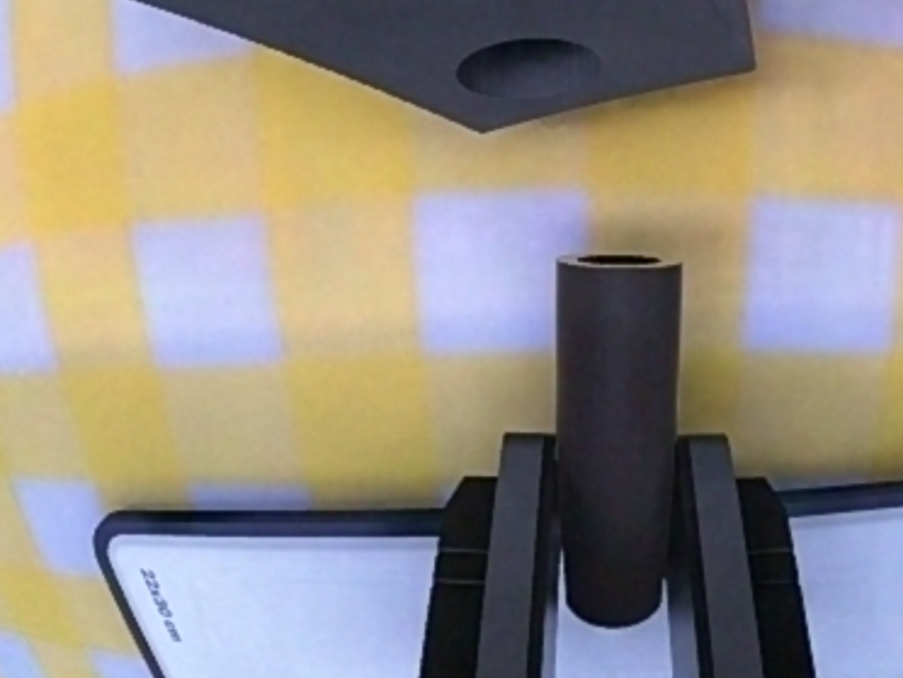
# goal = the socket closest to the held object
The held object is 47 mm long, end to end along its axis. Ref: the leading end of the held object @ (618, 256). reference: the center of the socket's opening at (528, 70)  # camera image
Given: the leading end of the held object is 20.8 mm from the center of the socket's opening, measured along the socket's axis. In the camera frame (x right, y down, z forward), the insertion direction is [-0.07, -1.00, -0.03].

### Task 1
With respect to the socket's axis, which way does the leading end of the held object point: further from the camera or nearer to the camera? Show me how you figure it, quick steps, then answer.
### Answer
If it were straight, the held object would be seen about 80° from end-on
It's seen about 94° from end-on
Its tail end leans 94 - 80 = 14° further from the camera, so its leading end points nearer to the camera
So: nearer
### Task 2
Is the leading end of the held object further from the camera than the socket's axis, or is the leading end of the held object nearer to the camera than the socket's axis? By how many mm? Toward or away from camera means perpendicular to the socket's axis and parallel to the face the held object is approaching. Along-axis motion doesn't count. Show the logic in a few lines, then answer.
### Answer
Leading end at (618, 256), socket at (528, 70)
Gap along the axis ≈ 20.8 mm
Pushed straight in, it lands at (607, 95)
Its miss has a component of 29.8 px further from the camera
Scale that way ≈ 3.33 px/mm
Offset = 29.8 / 3.33 = 8.9 mm
So: further, 8.9 mm
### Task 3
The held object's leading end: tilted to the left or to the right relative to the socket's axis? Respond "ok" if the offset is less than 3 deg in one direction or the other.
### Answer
right
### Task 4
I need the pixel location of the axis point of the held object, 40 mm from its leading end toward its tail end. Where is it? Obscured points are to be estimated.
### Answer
(614, 558)
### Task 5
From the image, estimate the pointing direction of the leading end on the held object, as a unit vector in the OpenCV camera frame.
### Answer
[0.01, -0.96, -0.27]
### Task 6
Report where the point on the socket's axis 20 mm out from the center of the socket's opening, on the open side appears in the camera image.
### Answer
(536, 241)
